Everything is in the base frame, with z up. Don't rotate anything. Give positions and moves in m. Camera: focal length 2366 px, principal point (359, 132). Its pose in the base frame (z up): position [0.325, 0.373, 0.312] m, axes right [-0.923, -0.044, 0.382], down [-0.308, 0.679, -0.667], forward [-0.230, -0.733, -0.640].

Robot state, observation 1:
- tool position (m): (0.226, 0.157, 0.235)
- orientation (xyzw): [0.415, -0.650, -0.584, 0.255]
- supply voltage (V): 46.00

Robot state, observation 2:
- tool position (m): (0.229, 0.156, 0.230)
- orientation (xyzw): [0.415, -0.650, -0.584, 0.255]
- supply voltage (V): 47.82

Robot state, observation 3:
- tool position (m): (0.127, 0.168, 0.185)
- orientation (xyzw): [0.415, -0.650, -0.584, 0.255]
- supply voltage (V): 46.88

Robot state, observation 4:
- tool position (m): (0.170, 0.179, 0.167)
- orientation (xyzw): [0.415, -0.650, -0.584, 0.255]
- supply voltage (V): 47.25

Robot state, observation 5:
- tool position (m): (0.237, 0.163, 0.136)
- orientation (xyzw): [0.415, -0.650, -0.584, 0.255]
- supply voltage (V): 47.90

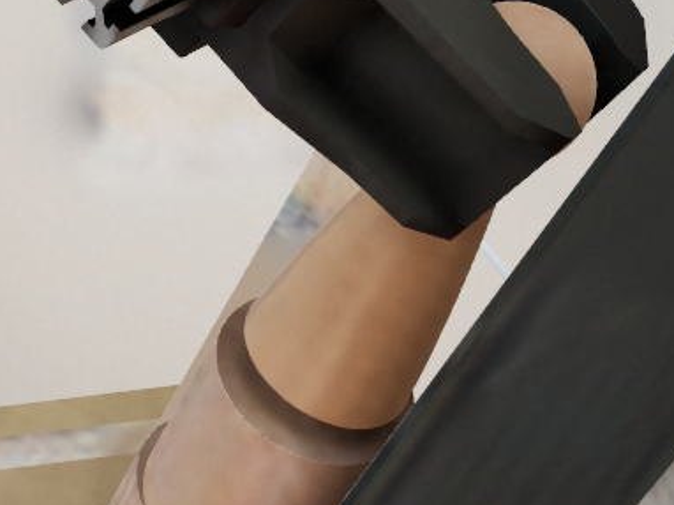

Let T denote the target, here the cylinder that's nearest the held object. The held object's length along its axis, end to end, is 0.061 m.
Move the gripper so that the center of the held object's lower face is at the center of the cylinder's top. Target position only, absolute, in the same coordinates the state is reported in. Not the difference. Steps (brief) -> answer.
Now at (0.237, 0.163, 0.136)
Move by (0.000, 0.000, -0.003)
x: 0.237 + 0.000 = 0.237
y: 0.163 + 0.000 = 0.163
z: 0.136 - 0.003 = 0.133
Answer: (0.237, 0.163, 0.133)
